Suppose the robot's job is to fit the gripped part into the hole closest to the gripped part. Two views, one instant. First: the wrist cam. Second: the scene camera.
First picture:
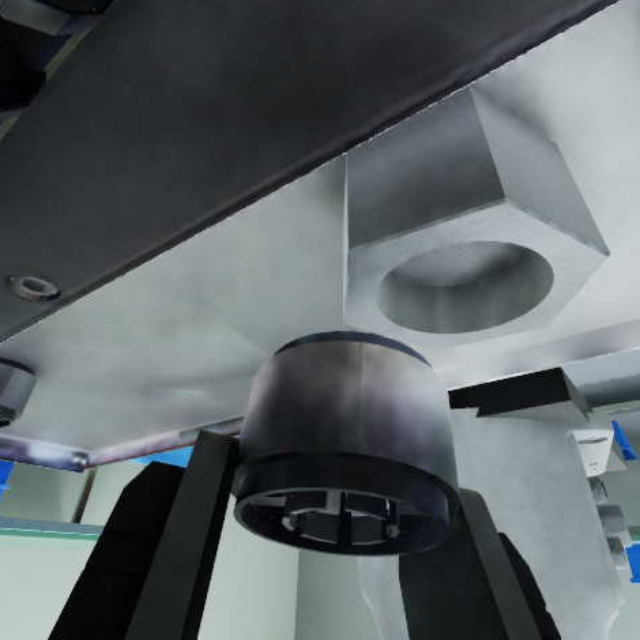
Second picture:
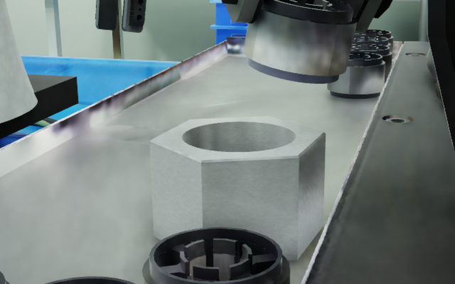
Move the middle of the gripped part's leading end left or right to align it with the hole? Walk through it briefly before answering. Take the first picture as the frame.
Leading end at [350, 382], hole at [461, 294]
Gap along the axis ≈ 19.4 mm
Pushed straight in, it lands at [350, 295]
Its miss has a component of 111.4 px left
Scale that way ≈ 4.6 px/mm
Offset = 111.4 / 4.6 = 24.2 mm
Answer: right
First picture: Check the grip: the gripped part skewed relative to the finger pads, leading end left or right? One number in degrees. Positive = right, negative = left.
0
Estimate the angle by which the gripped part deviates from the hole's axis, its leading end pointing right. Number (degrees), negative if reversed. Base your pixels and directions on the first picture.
3
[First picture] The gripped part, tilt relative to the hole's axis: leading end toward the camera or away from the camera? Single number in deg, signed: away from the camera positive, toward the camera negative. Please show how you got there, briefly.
If it were straight, the gripped part would be seen about 70° from end-on
It's seen about 60° from end-on
Its back end leans 70 - 60 = 10° toward the camera, so its leading end points away from the camera
Answer: 10
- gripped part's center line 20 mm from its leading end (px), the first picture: [342, 498]
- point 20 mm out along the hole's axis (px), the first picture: [480, 384]
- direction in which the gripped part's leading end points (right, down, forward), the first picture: [0.08, -0.67, 0.74]
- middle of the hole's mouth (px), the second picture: [238, 135]
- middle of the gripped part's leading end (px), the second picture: [292, 68]
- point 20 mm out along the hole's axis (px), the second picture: [238, 76]
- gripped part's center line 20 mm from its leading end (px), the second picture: [304, 11]
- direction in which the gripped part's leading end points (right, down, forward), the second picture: [-0.16, 0.92, 0.35]
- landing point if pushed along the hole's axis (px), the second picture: [292, 123]
